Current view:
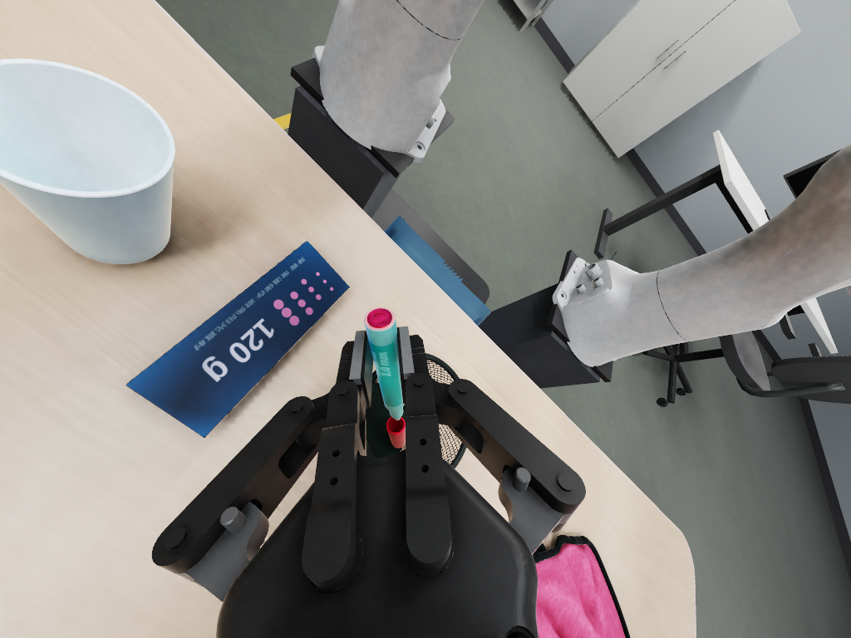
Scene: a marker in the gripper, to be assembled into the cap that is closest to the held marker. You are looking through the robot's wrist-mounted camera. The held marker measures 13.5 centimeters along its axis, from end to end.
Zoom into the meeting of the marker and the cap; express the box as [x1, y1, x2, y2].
[360, 370, 460, 470]
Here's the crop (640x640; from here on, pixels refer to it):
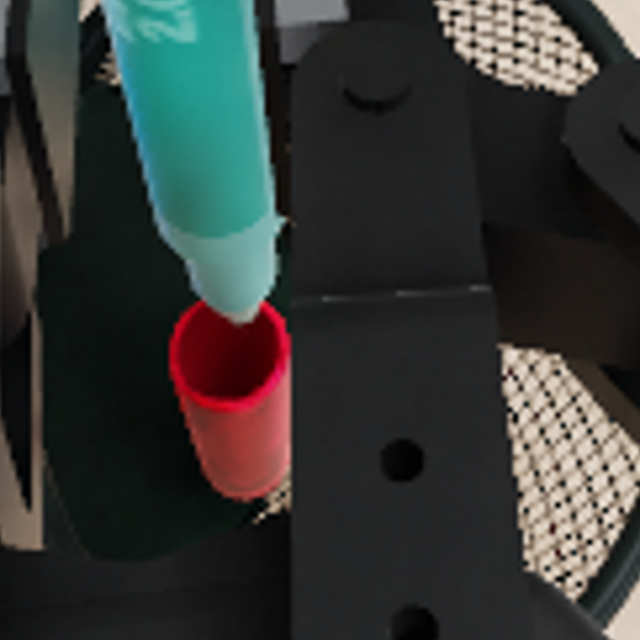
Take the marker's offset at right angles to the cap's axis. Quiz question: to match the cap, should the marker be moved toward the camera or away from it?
Toward it
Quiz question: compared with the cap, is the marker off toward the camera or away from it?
Away from it
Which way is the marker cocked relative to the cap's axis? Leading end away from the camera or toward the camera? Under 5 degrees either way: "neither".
neither
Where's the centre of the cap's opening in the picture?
[228, 348]
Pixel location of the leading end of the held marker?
[242, 313]
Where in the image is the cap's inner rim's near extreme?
[236, 399]
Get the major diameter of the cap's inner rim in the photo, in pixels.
105 px
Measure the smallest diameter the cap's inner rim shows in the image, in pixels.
97 px
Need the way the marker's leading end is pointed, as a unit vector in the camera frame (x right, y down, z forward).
[0.00, 0.64, 0.77]
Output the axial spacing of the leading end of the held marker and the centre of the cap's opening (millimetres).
6.8 mm
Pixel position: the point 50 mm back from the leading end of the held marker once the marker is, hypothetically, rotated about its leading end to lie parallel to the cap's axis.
[216, 144]
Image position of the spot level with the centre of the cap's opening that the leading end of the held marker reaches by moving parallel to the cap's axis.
[244, 332]
